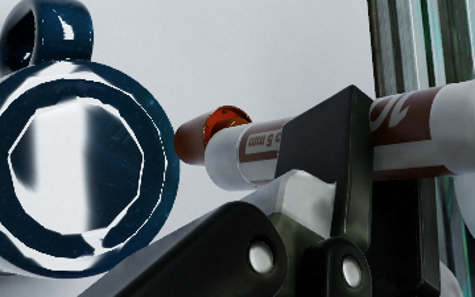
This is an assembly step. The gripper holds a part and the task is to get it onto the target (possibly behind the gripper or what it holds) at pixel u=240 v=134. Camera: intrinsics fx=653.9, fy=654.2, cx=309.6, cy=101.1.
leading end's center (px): (231, 159)
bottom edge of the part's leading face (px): (236, 191)
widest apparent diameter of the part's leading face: 64 px
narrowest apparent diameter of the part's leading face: 54 px
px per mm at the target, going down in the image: 3.4
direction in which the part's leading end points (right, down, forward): [-0.63, 0.14, 0.77]
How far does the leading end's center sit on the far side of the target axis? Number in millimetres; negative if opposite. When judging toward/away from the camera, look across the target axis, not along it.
-5.3
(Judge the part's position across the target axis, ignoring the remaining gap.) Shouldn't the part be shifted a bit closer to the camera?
No
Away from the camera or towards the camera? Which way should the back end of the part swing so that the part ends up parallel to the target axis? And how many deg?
away, 0.9°
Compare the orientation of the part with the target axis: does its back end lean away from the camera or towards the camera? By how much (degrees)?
towards, 0.9°
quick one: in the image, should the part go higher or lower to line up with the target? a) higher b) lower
a
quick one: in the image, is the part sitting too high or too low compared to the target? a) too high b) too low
b
